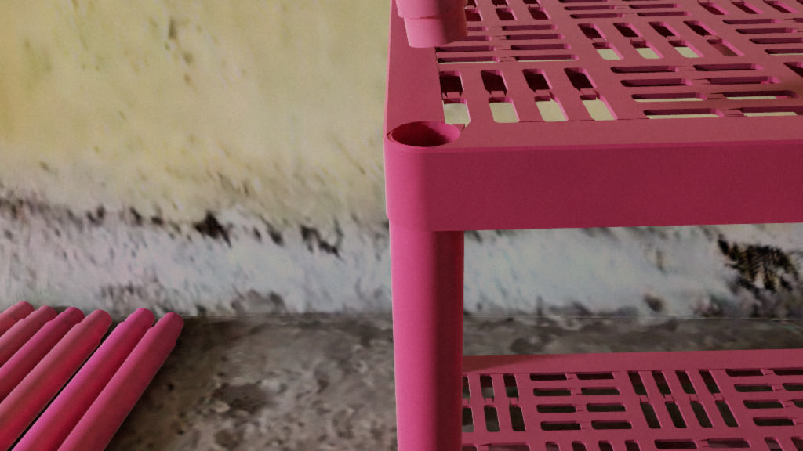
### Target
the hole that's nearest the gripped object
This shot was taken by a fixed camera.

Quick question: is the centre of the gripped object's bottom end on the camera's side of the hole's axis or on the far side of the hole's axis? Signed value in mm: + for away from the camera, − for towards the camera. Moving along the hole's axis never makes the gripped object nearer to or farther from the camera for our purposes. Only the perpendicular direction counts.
5
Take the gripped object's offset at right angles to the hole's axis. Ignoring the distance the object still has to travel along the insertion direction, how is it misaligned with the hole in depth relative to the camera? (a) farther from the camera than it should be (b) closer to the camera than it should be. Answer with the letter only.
a
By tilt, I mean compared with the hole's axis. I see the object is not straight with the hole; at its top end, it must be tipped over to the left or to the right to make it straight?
It must be tipped to the right.
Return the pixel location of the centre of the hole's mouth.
(425, 134)
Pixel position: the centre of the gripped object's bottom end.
(438, 38)
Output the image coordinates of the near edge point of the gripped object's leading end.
(438, 45)
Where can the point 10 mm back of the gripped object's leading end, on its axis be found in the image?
(432, 5)
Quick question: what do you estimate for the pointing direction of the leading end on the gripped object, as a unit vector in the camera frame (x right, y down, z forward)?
[0.19, 0.89, 0.42]
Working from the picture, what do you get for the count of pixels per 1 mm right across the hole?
3.2
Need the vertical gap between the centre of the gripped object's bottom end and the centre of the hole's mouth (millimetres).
28
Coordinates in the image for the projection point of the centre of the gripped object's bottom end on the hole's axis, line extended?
(424, 43)
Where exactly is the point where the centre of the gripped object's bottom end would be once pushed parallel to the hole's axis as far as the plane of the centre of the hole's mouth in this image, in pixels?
(438, 127)
